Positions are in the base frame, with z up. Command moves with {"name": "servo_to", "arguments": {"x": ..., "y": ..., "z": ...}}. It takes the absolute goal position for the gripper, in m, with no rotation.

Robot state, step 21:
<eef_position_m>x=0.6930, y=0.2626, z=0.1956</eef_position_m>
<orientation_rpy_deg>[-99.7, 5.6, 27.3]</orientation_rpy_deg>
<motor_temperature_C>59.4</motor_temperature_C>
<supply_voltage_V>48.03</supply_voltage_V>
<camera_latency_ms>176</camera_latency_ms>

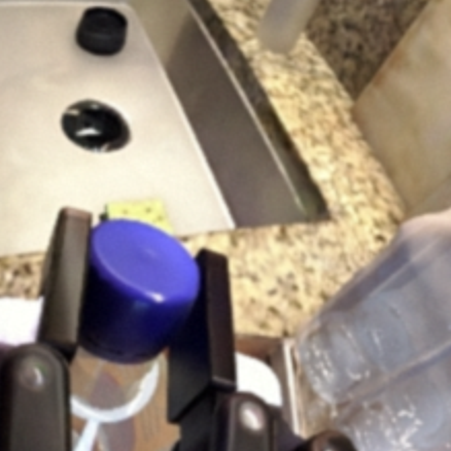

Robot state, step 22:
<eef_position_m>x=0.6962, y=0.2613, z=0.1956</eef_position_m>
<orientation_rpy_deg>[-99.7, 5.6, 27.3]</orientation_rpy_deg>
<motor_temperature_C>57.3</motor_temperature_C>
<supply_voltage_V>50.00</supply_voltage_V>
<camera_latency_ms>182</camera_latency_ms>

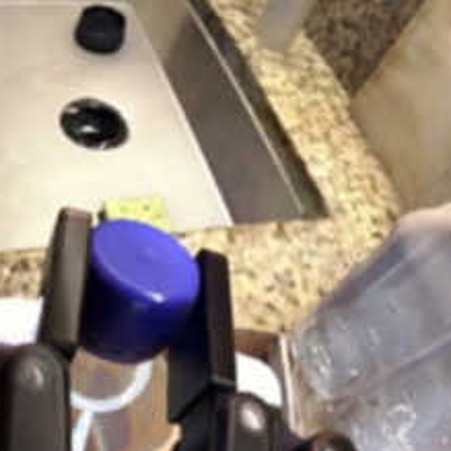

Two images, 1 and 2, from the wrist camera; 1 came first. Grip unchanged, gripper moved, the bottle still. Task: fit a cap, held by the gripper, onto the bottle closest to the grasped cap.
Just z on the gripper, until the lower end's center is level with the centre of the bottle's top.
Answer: {"name": "servo_to", "arguments": {"x": 0.6962, "y": 0.2613, "z": 0.1879}}
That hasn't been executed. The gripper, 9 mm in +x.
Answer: {"name": "servo_to", "arguments": {"x": 0.7052, "y": 0.2613, "z": 0.1956}}
